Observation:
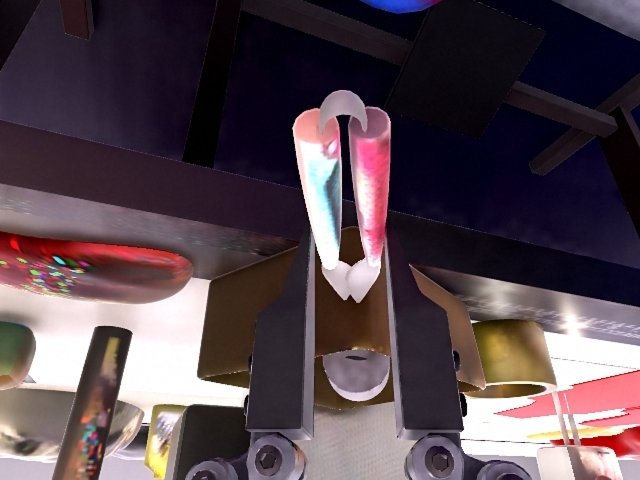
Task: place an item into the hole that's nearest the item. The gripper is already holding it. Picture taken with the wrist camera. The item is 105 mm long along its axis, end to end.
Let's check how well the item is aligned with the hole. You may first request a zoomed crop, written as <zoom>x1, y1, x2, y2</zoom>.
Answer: <zoom>270, 250, 410, 390</zoom>
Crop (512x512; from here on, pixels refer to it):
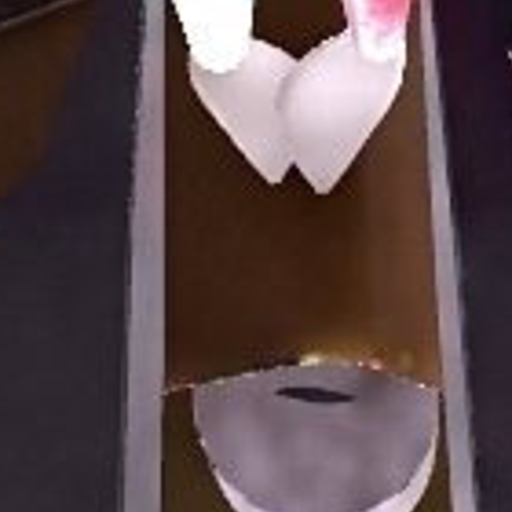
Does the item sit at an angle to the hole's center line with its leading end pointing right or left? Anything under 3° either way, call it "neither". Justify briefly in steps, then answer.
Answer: Leading end at x=298, y=187
30 mm back along its center line: x=289, y=66
If it were straight, that would be at x=281, y=71
The difference has a component of 8.1 px right
At about 10.42 px/mm, that's 8.1 / 10.42 = 0.8 mm
Its back end leans asin(0.8 / 30) = 2° that way, so its leading end points left
Answer: neither
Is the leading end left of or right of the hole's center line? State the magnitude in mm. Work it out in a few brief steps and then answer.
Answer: Leading end at x=298, y=187, hole at x=314, y=395
Gap along the axis ≈ 92.1 mm
Pushed straight in, it lands at x=329, y=396
Its miss has a component of 14.6 px right
Scale that way ≈ 6.11 px/mm
Offset = 14.6 / 6.11 = 2.4 mm
Answer: Right, 2.4 mm
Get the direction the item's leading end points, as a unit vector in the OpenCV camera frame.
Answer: [0.09, 0.51, 0.85]
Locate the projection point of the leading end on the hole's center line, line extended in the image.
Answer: x=277, y=186
